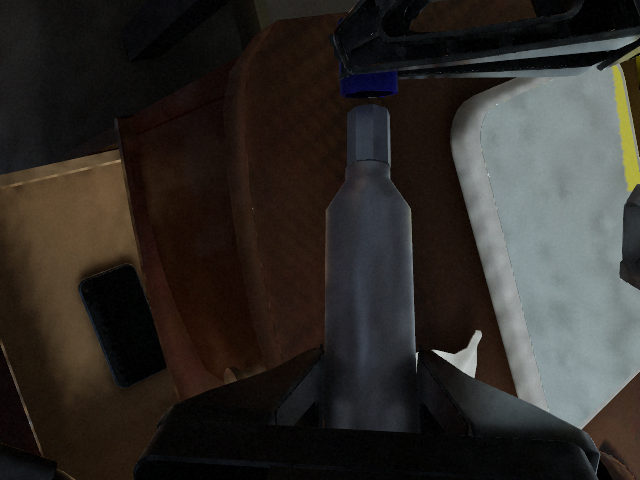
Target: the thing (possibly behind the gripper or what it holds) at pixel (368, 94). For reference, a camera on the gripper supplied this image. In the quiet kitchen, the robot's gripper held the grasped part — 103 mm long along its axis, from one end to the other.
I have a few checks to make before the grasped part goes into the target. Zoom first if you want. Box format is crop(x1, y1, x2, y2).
crop(290, 40, 500, 250)
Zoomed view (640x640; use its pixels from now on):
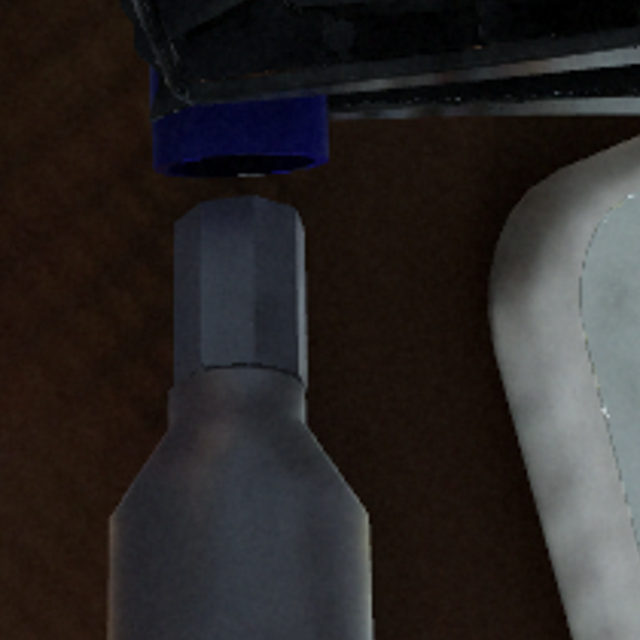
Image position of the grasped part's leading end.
(239, 227)
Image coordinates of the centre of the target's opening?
(240, 165)
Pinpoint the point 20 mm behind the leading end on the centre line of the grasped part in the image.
(241, 405)
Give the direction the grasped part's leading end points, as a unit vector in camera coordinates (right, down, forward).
[0.01, -0.97, 0.26]
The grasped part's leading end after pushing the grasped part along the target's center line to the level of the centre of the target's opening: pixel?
(237, 171)
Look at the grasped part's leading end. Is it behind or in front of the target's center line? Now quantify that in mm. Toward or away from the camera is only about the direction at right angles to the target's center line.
Unclear from this view: somewhere between 2.0 mm behind and 13.0 mm behind. I'd look again from closer, or from another side.
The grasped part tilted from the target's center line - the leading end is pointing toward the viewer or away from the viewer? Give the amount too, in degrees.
22.4° away
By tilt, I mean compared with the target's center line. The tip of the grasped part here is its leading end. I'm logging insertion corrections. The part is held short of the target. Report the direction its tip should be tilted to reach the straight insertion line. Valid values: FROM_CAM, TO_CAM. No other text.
TO_CAM
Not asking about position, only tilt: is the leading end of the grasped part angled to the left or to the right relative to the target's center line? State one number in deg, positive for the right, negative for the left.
1.0
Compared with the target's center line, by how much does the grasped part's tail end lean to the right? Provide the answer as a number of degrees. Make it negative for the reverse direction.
-1.0
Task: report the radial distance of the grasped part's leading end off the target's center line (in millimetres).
4.5
